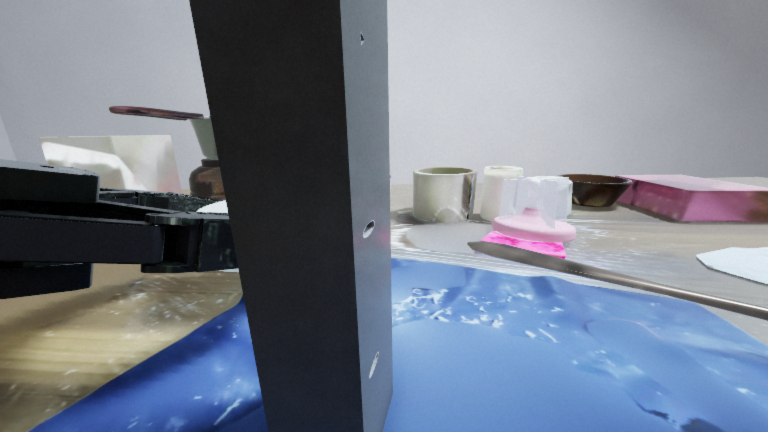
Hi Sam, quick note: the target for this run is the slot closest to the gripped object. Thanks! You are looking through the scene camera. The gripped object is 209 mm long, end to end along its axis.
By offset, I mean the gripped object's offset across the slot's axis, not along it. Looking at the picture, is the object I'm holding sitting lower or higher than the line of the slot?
lower

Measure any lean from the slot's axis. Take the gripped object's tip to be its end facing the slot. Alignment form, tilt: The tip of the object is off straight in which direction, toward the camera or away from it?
The tip is off straight by 25.5° away from the camera.

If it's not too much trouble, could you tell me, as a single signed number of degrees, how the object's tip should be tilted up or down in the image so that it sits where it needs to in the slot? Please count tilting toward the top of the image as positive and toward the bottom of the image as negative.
-8.3°
